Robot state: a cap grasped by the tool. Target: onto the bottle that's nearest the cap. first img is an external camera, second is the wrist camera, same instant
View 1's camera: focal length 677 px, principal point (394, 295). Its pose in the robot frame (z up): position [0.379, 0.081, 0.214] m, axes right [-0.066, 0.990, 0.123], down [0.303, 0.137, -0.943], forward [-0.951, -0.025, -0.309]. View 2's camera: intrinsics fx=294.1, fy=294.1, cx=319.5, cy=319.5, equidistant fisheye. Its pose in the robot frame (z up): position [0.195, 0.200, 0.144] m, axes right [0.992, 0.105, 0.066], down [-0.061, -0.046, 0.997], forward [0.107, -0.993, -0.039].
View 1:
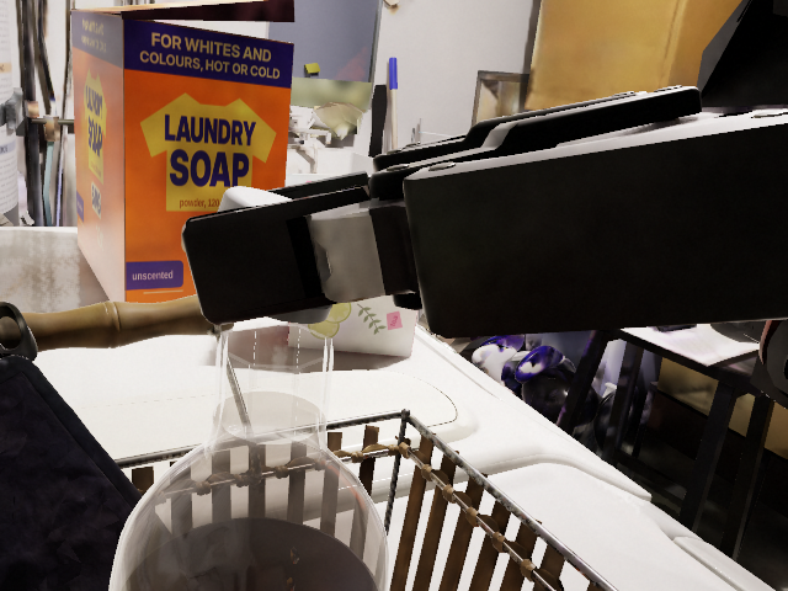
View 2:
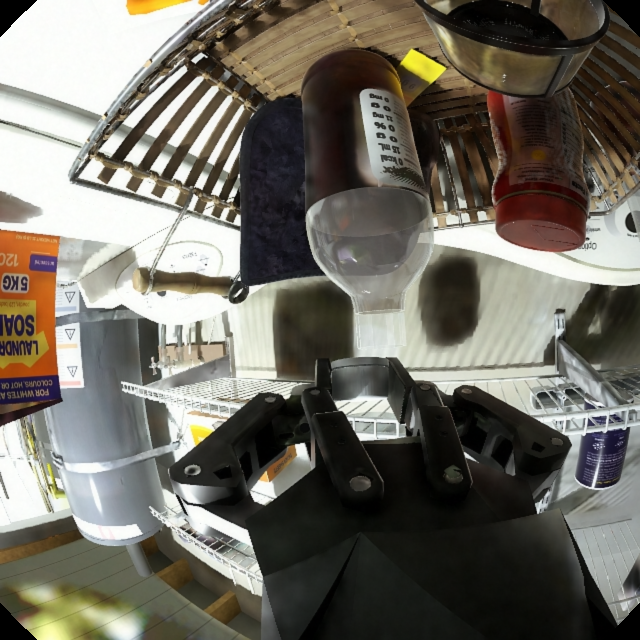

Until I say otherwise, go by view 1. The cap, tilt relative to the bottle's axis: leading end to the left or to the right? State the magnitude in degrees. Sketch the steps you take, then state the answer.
Leading end at (263, 293)
10 mm back along its center line: (277, 254)
If it were straight, that would be at (266, 251)
The difference has a component of 11.8 px to the right
At about 4.45 px/mm, that's 11.8 / 4.45 = 2.7 mm
Its tail end leans asin(2.7 / 10) = 16° that way, so its leading end points to the left
Answer: left, 16°
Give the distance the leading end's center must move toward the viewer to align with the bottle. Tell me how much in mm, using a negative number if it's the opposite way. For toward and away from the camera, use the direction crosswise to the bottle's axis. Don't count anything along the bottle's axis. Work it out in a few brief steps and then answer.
View 1: leading end at (263, 293), bottle at (276, 343)
View 2: leading end at (359, 361), bottle at (381, 347)
Let g be the gap along the axis, d the offset away from view 1's camera, and s the offset to the right in view 1
s ≈ -3.6 mm
In view 1 it looks 11.5 mm out along the axis: 0.92 g + 0.39 d + 0.01 s = 11.5
In view 2 it looks -12.2 mm across the axis (right is positive): -1.0 d + 0.1 s = -12.2
Solving: g = 7.5 mm, d = 11.8 mm
Answer: +11.8
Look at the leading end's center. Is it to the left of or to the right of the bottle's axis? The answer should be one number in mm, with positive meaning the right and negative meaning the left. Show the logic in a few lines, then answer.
Leading end at (263, 293), bottle at (276, 343)
Gap along the axis ≈ 7.4 mm
Pushed straight on, it lands at (261, 323)
Its miss has a component of 16.1 px to the left
Scale that way ≈ 4.45 px/mm
Offset = 16.1 / 4.45 = 3.6 mm
Answer: -3.6
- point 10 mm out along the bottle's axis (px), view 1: (279, 301)
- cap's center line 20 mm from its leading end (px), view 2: (361, 399)
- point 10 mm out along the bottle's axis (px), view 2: (382, 365)
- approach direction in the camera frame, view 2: [-0.07, -1.00, 0.04]
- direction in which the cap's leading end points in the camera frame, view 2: [-0.03, -0.95, 0.30]
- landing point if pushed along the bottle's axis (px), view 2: (358, 348)
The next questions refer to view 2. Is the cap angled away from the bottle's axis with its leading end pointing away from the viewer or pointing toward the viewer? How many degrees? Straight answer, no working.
away, 15°
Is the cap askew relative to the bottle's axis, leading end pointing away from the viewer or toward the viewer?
away
